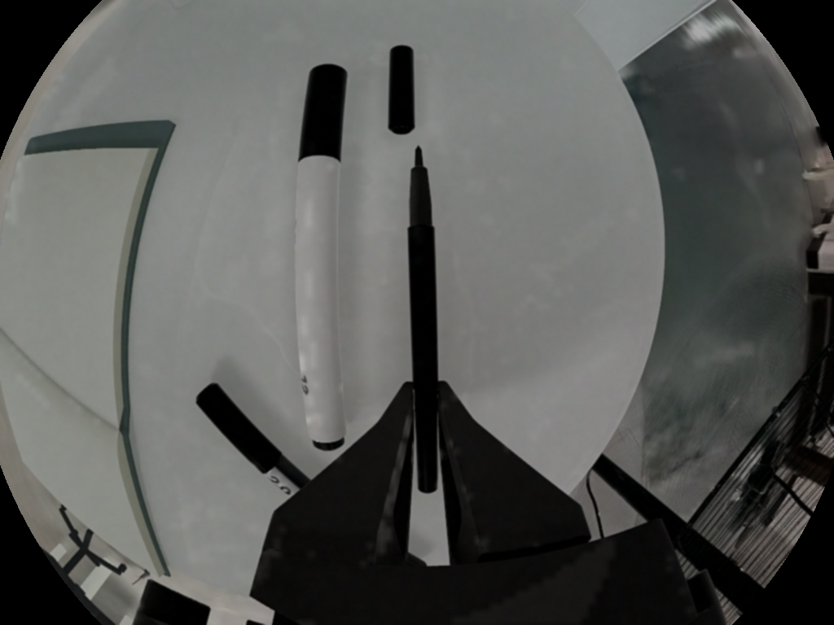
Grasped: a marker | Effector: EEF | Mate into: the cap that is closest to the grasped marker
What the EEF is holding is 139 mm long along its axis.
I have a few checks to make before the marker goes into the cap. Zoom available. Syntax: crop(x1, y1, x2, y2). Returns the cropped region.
crop(340, 120, 460, 240)
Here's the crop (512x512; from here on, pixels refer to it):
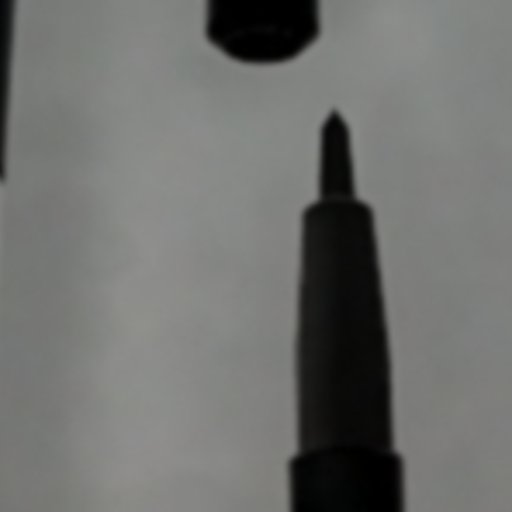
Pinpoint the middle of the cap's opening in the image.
[262, 46]
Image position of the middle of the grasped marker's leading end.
[334, 108]
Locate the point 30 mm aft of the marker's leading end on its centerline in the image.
[345, 437]
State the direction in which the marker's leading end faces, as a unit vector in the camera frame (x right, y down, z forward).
[-0.03, -0.99, -0.12]
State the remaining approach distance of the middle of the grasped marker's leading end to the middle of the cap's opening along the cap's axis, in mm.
6.9 mm
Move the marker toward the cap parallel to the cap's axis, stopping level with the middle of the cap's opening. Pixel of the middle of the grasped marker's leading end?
[332, 41]
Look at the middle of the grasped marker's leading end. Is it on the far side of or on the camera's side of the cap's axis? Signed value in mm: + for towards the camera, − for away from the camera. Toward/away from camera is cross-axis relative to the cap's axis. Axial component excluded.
0.9
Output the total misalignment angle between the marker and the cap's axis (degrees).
1 deg
